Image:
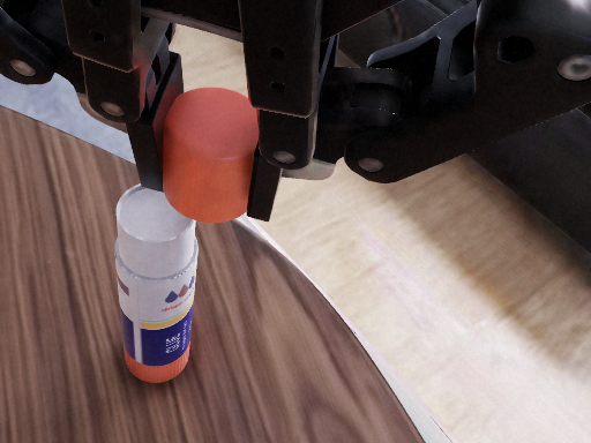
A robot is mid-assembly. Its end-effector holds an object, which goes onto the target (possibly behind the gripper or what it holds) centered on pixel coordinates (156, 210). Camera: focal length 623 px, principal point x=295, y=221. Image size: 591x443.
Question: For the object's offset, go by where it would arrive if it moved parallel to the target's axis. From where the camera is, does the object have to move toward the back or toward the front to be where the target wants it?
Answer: back
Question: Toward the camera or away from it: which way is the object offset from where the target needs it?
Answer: Toward
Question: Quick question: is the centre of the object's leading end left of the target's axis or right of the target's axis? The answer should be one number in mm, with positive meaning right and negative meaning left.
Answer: 15.4
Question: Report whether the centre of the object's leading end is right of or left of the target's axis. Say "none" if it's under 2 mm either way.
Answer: Right
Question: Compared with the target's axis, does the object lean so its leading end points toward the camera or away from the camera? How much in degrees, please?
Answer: 0 deg
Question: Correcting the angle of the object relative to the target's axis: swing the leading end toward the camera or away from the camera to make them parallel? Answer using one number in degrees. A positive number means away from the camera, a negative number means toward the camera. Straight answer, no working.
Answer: 0
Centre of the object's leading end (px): x=211, y=185
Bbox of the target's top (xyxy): [116, 181, 196, 242]
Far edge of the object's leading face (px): x=211, y=151
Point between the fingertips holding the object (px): x=214, y=175
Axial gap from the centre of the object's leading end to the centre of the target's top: 17.0 mm
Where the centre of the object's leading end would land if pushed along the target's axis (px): x=207, y=222
